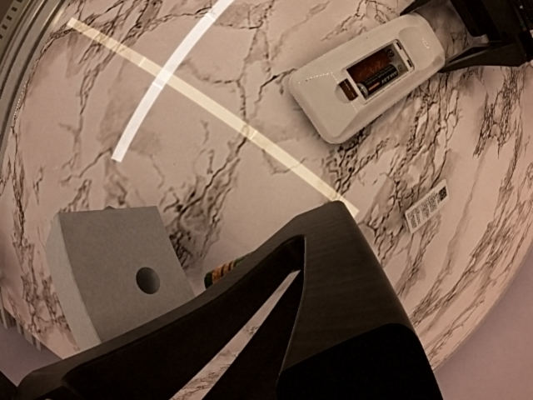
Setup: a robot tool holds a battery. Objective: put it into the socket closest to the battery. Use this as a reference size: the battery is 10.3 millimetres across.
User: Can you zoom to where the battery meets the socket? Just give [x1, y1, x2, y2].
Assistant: [130, 250, 250, 370]
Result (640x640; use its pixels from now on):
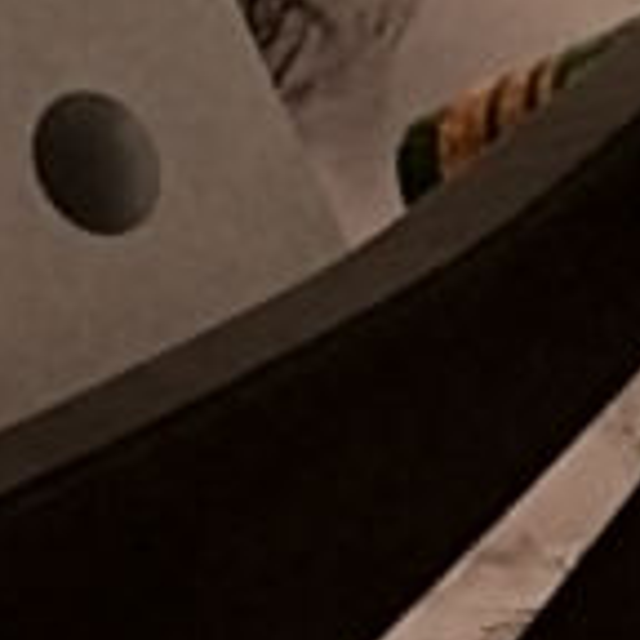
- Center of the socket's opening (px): [98, 162]
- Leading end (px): [444, 189]
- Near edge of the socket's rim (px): [39, 184]
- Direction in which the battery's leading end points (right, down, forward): [-0.79, 0.46, 0.40]
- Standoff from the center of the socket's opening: 31.1 mm
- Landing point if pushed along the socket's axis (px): [188, 285]
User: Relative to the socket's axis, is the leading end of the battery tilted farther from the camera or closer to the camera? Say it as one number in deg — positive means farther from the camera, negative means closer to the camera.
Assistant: 1
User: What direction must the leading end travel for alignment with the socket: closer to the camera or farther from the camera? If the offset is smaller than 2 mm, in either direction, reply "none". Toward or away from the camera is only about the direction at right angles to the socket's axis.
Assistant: Closer
